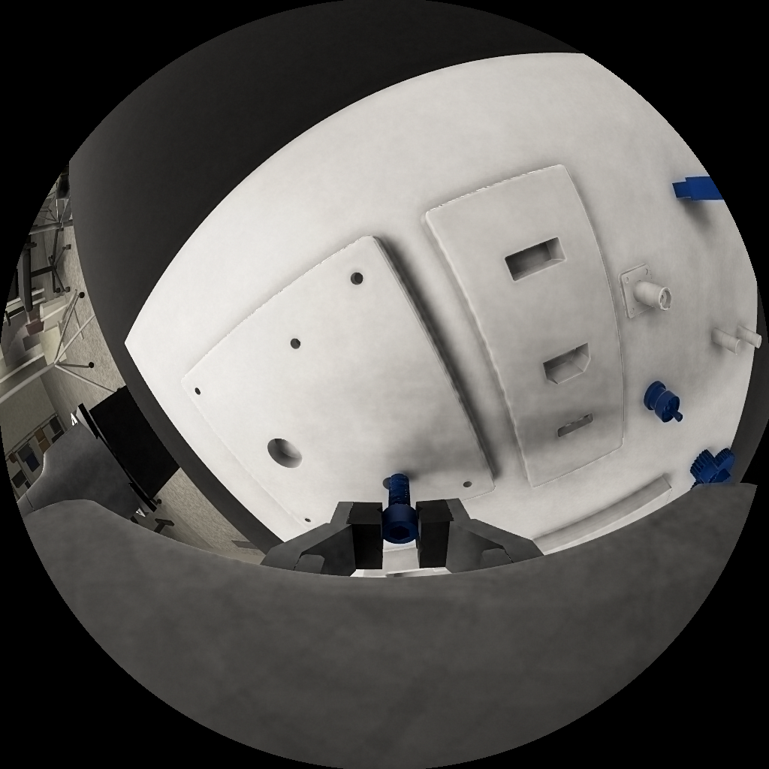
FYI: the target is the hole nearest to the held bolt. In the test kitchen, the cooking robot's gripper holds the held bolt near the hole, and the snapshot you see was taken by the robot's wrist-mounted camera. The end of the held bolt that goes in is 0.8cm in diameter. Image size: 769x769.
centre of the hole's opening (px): (393, 484)
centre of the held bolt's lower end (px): (399, 480)
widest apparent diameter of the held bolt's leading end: 20 px
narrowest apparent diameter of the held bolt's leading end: 15 px
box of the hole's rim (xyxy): [382, 477, 403, 490]
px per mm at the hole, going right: 2.3
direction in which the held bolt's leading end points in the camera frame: [0.03, -0.32, 0.95]
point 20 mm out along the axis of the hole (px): (387, 522)
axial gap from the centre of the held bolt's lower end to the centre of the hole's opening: 3 mm
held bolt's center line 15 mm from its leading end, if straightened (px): (395, 509)
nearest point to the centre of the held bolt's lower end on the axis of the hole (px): (392, 488)
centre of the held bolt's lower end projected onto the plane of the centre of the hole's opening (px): (399, 475)

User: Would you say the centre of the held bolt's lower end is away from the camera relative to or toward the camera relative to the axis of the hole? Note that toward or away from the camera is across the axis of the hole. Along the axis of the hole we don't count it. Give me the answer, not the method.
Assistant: toward

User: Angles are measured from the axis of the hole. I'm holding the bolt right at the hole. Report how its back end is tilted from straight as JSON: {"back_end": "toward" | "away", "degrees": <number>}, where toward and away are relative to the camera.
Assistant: {"back_end": "toward", "degrees": 9}

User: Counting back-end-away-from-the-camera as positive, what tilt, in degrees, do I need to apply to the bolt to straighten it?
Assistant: 9 degrees

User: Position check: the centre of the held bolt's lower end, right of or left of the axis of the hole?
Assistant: right

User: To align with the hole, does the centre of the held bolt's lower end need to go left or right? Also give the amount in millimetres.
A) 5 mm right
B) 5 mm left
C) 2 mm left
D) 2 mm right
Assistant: C

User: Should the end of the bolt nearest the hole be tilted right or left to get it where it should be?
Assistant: right

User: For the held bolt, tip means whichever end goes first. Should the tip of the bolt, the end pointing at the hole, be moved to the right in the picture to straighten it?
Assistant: Yes
